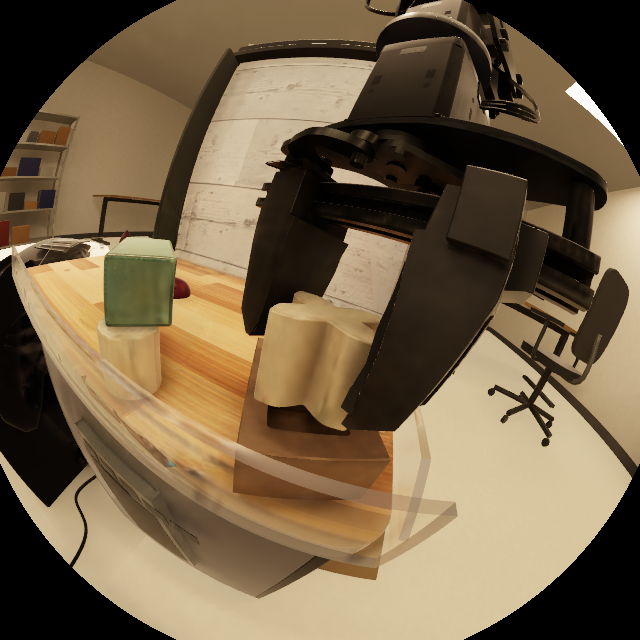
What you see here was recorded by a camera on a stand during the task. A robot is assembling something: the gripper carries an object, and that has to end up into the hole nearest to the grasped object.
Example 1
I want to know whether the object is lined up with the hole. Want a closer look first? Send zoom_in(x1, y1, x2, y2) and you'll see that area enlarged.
zoom_in(150, 260, 410, 520)
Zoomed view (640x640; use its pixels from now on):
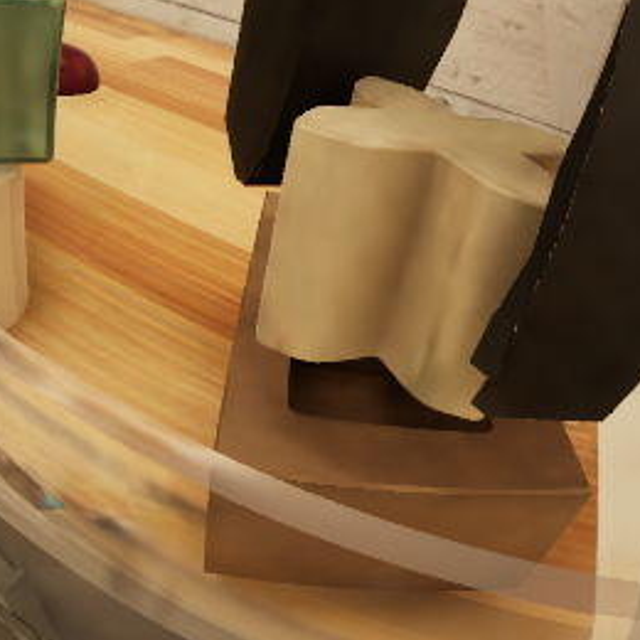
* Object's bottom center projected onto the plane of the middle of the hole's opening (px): [371, 386]
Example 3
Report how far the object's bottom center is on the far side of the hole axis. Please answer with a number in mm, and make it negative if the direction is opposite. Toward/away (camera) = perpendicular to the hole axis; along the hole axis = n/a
-6.4
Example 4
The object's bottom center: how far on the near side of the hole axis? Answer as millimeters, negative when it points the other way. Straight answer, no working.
6.4
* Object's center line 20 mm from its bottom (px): [439, 170]
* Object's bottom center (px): [392, 323]
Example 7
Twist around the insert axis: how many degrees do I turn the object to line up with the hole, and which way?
20°, counterclockwise
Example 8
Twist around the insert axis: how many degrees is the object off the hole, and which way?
20°, clockwise
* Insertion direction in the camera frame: [-0.27, 0.91, 0.32]
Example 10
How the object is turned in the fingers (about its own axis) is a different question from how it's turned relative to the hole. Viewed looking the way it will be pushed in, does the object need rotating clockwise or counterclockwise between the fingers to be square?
clockwise
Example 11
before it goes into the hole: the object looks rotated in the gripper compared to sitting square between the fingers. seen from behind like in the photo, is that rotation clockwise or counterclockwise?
counterclockwise
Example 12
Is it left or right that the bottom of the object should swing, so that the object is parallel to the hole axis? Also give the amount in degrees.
0°
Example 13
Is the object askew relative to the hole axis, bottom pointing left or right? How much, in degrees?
0°
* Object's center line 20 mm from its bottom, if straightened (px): [441, 170]
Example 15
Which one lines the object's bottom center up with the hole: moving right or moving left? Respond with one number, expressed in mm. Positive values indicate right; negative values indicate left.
0.7
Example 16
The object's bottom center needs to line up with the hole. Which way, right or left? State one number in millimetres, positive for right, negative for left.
0.7
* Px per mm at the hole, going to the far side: 4.6
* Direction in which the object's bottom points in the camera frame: [-0.26, 0.91, 0.33]
